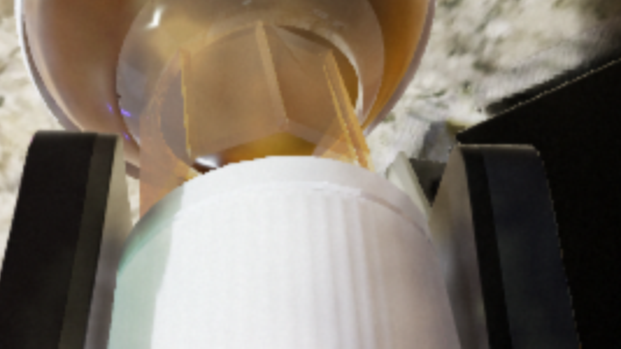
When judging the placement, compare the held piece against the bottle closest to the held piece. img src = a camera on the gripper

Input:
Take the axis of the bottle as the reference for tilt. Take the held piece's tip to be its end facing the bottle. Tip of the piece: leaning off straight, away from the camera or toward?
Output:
Toward
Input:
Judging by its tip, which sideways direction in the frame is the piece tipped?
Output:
Right
